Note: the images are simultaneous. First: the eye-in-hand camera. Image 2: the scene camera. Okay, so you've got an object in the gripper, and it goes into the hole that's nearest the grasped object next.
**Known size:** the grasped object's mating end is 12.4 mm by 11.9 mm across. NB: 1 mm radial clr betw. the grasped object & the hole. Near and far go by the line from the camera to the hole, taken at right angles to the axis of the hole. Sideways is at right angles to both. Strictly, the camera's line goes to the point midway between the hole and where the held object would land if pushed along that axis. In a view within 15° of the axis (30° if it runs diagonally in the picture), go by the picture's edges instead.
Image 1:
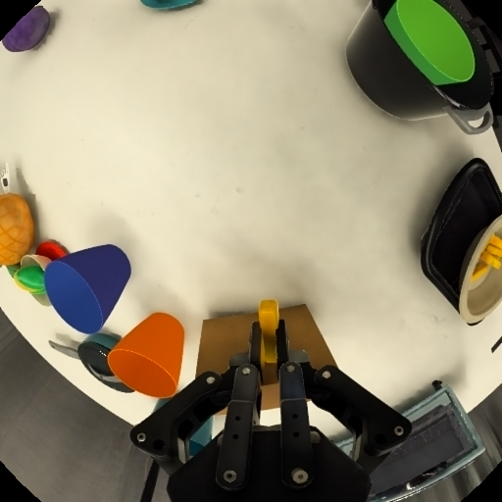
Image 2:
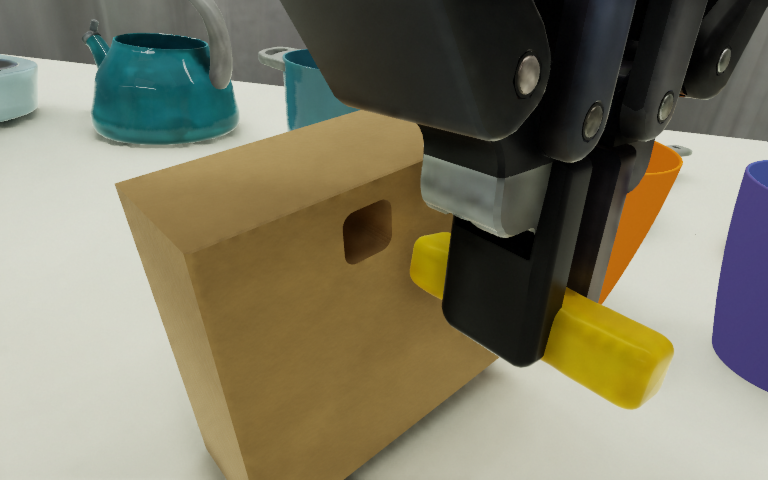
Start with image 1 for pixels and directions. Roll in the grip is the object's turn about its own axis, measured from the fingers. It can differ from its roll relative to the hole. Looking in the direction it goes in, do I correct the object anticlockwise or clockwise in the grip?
anticlockwise
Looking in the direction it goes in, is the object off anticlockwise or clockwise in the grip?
clockwise
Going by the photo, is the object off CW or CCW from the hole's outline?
It's off 14° CW.
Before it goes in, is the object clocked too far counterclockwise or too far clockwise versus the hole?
clockwise
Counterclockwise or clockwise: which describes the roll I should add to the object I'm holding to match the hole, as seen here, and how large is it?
Counterclockwise, 14°.
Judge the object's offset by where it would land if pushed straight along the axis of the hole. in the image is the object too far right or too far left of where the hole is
too far left
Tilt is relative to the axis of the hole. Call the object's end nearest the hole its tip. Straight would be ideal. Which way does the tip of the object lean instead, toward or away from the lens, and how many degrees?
Away from the lens, 3°
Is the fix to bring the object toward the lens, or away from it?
Toward the lens, 4 mm.
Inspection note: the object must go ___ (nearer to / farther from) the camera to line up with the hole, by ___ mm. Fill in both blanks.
Nearer to, 4 mm
